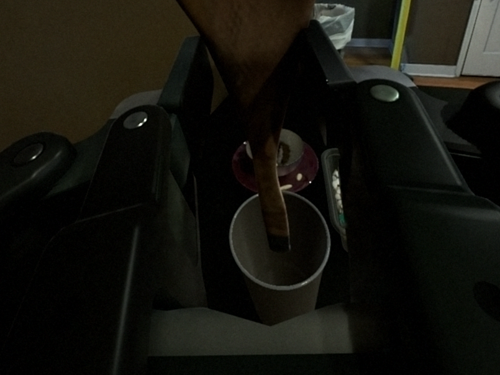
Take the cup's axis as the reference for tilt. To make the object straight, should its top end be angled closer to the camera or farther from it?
It should be angled farther from the camera.
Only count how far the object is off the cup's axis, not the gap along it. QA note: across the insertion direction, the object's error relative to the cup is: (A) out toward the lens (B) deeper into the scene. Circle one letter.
A
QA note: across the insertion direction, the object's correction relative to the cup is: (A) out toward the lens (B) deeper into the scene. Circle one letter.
B
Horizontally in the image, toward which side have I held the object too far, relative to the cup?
The right.
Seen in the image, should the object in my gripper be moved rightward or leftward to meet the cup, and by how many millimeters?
Leftward, 1.6 mm
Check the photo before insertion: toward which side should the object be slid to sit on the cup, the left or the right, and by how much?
The left, 1.6 mm
